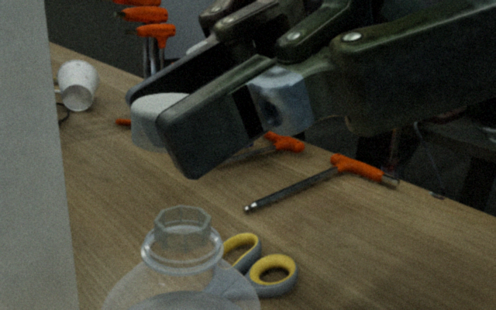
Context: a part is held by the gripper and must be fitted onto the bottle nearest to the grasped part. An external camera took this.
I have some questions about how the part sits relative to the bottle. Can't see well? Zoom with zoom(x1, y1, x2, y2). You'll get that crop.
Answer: zoom(80, 70, 300, 290)
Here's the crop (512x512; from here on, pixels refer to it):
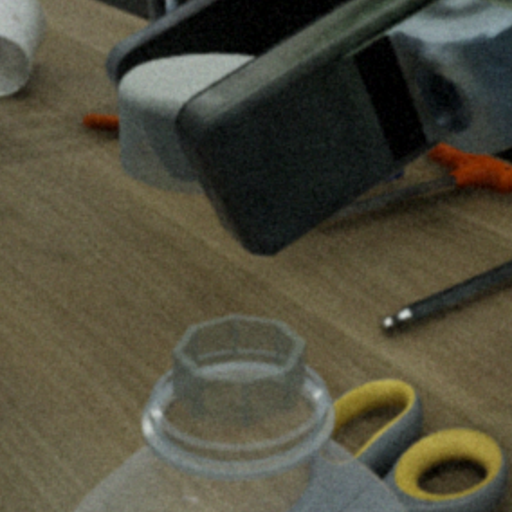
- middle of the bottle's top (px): (240, 346)
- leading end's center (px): (217, 157)
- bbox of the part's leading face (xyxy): [121, 126, 311, 195]
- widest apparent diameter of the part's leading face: 190 px
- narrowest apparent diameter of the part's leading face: 69 px
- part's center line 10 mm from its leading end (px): (216, 86)
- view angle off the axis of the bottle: 59 deg
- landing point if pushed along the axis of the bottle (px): (218, 364)
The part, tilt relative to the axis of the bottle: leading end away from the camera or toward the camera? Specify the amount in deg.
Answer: away, 1 deg
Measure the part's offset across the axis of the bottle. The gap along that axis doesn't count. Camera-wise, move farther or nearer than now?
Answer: Farther
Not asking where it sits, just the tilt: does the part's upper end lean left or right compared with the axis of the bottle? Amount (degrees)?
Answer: 0 deg
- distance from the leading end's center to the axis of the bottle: 6 mm
